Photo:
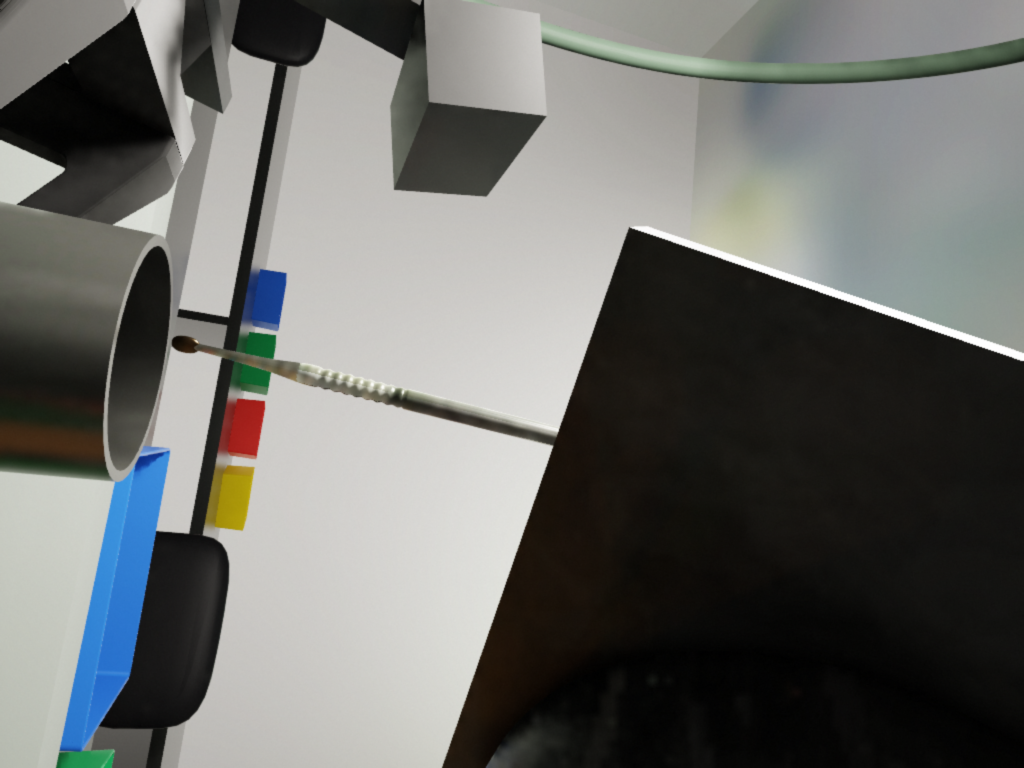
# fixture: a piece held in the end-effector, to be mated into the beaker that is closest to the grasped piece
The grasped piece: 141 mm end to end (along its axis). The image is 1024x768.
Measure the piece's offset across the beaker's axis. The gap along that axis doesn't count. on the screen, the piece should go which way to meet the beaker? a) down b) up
a
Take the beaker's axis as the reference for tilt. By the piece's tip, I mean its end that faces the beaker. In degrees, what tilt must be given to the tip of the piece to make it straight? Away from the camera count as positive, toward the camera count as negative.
-10.4°
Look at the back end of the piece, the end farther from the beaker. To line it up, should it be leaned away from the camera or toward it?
Away
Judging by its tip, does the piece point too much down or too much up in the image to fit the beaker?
up
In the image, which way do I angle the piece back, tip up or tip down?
Tip down
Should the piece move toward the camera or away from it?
toward
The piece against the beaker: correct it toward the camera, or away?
toward the camera
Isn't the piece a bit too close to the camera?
No
